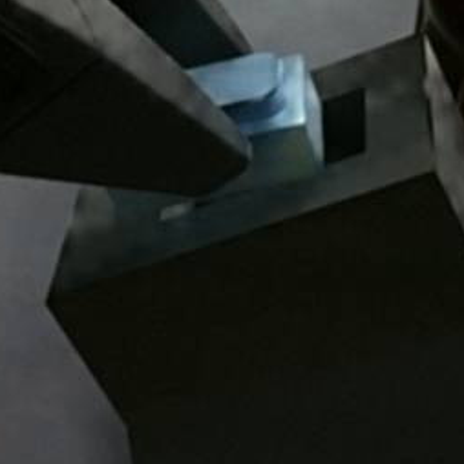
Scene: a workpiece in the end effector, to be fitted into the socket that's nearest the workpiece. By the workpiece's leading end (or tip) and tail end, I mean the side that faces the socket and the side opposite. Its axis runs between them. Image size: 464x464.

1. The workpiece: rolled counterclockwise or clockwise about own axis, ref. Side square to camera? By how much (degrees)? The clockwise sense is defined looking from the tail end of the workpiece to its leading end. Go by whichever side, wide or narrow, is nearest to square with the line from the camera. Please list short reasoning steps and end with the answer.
Across its leading end, its midline runs from (122, 180) to (322, 137)
Square to the camera, that would run from (123, 201) to (317, 118)
So it's rolled about 17° clockwise
So: clockwise, 17°
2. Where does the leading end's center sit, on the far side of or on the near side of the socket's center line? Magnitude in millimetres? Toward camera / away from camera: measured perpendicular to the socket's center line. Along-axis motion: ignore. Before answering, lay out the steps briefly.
Leading end at (221, 159), socket at (264, 152)
Gap along the axis ≈ 4.9 mm
Pushed straight in, it lands at (234, 183)
Its miss has a component of 13.0 px to the near side
Scale that way ≈ 3.26 px/mm
Offset = 13.0 / 3.26 = 4.0 mm
So: near side, 4.0 mm
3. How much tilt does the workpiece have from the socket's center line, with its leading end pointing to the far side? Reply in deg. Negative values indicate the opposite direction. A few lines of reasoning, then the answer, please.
If it were straight, the workpiece would be seen about 61° from end-on
It's seen about 50° from end-on
Its tail end leans 61 - 50 = 11° to the near side, so its leading end points to the far side
So: +11
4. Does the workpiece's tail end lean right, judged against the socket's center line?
yes
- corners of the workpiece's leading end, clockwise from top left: (126, 145), (320, 102), (324, 174), (117, 218)
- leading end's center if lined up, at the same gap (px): (251, 128)
